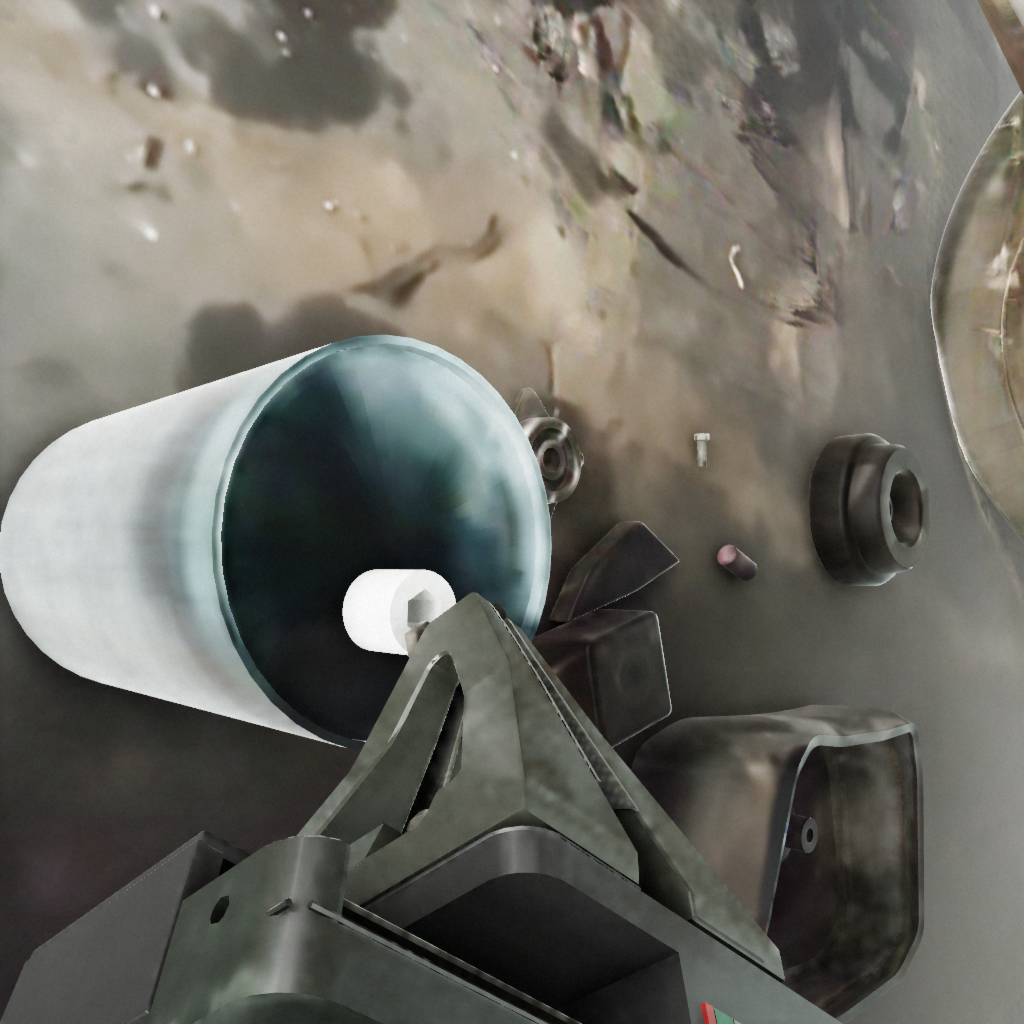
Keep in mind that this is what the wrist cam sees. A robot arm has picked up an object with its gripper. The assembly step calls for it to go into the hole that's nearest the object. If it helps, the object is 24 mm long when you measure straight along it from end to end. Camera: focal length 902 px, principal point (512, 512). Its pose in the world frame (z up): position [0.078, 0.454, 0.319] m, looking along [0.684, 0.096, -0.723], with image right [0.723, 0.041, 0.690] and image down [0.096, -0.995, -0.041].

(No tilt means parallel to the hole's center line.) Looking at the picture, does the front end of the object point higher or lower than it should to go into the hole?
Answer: lower

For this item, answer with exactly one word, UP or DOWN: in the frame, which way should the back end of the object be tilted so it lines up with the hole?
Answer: DOWN

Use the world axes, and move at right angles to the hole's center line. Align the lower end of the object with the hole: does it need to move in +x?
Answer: Yes

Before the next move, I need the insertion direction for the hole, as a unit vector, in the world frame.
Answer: [0.00, 0.00, -1.00]
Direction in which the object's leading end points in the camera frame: [-0.69, 0.34, 0.64]
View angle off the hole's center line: 38 degrees
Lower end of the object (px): (419, 645)

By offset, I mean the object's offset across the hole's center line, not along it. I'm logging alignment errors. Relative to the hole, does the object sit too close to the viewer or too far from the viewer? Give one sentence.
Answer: It sits too close to the viewer.

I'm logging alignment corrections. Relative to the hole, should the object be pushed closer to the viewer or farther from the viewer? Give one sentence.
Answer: It should be pushed farther from the viewer.
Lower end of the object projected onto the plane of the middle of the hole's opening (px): (410, 644)
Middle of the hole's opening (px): (424, 613)

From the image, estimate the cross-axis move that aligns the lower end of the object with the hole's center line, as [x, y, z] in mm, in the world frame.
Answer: [3.4, 6.7, 0.0]
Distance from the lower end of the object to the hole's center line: 7.5 mm
